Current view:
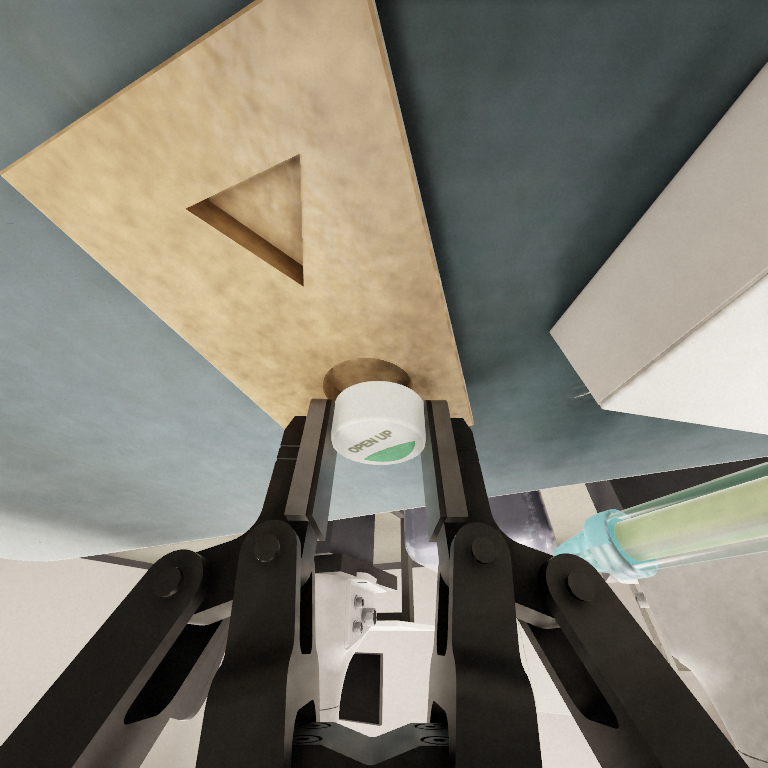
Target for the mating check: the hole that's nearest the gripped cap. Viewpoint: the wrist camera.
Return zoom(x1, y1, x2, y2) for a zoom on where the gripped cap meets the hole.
zoom(290, 320, 510, 540)
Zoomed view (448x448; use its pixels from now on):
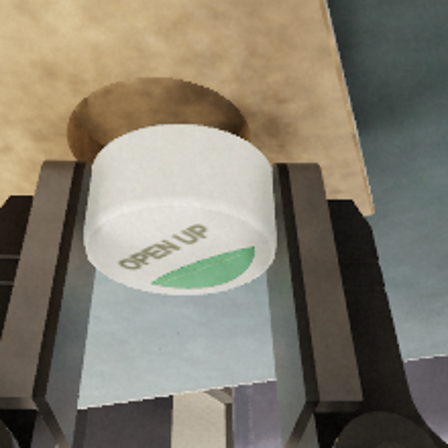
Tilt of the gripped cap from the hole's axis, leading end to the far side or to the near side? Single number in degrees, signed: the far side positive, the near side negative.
-1
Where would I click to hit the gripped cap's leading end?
(182, 181)
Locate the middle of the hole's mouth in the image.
(159, 143)
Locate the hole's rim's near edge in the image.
(160, 77)
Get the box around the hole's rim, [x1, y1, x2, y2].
[66, 77, 251, 195]
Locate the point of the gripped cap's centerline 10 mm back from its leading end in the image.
(180, 233)
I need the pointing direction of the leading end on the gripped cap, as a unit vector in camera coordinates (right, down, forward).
[0.02, -0.77, 0.64]
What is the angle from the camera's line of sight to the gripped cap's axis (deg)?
55 deg
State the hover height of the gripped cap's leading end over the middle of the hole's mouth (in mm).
8.8 mm
